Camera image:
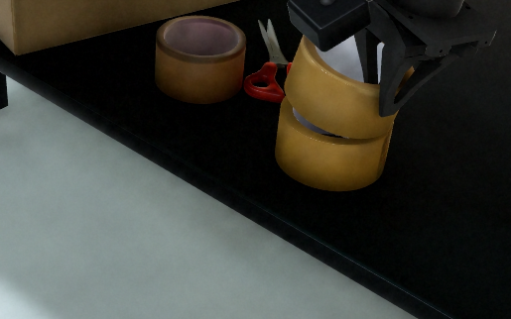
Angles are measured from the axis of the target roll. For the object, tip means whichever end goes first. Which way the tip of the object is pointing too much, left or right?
It points too much to the left.
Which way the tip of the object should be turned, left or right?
It should be turned to the right.
